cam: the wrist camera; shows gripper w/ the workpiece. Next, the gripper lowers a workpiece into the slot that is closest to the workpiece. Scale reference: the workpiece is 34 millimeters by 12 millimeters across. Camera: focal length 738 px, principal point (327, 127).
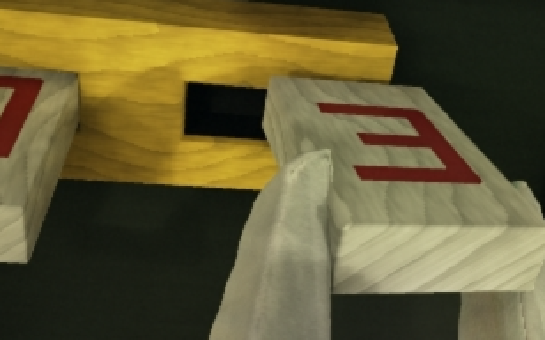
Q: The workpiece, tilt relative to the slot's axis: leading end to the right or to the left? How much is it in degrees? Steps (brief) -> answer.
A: Leading end at (343, 106)
50 mm back along its center line: (430, 239)
If it were straight, that would be at (382, 267)
The difference has a component of 50.9 px to the right
At about 6.49 px/mm, that's 50.9 / 6.49 = 7.8 mm
Its rear end leans asin(7.8 / 50) = 9° that way, so its leading end points to the left
Final answer: 9° left
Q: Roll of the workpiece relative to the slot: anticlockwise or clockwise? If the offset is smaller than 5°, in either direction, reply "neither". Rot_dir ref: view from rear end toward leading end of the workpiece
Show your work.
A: Across its leading end, its midline runs from (264, 101) to (416, 111)
Matched to the slot, that would run from (264, 105) to (417, 107)
So it's rolled about 3° clockwise
Final answer: neither
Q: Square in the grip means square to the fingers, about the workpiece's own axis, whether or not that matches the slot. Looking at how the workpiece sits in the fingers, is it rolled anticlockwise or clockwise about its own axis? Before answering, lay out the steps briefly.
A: Across its leading end, its midline runs from (264, 101) to (416, 111)
Square in the fingers, that would run from (269, 85) to (411, 125)
So it's rolled about 12° anticlockwise
Final answer: Anticlockwise
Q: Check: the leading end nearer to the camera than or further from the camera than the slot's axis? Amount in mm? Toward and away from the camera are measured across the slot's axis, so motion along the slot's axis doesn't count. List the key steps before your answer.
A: Leading end at (343, 106), slot at (266, 117)
Gap along the axis ≈ 6.3 mm
Pushed straight in, it lands at (339, 92)
Its miss has a component of 14.2 px nearer to the camera
Scale that way ≈ 3.94 px/mm
Offset = 14.2 / 3.94 = 3.6 mm
Final answer: 3.6 mm nearer
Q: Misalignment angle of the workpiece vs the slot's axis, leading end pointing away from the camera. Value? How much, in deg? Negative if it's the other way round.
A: 4
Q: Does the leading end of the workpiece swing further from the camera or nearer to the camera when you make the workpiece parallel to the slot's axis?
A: Nearer
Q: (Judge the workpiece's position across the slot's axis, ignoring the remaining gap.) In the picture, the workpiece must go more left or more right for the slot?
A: More left
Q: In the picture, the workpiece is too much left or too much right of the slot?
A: Too much right
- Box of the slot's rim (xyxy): [181, 82, 352, 150]
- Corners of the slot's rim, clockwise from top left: (184, 82), (352, 95), (342, 150), (181, 139)
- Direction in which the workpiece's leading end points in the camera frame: [-0.25, -0.43, 0.87]
